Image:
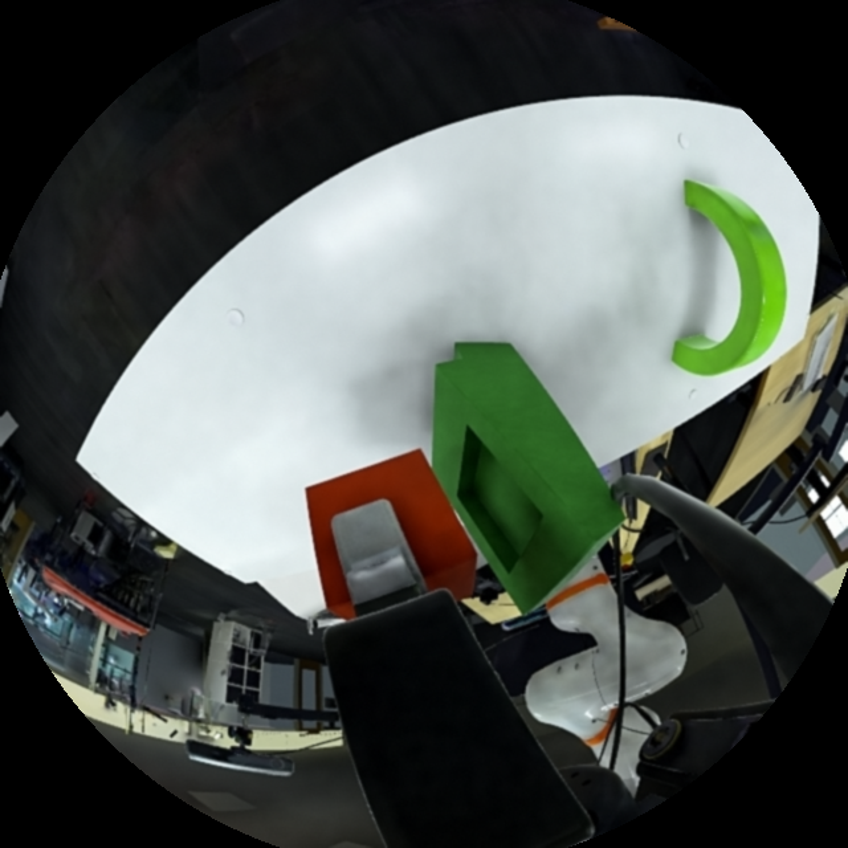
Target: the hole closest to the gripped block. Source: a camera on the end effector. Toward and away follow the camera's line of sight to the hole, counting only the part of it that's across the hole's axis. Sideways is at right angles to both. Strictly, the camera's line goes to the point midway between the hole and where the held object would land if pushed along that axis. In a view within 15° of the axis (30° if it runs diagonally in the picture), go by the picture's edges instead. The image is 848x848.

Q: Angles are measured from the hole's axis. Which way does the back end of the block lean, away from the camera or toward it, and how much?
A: Away from the camera, 8 degrees.
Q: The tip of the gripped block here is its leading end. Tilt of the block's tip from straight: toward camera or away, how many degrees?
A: Toward, 8°
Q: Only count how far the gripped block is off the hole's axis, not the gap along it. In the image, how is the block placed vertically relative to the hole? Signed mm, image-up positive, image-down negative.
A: -2.4 mm
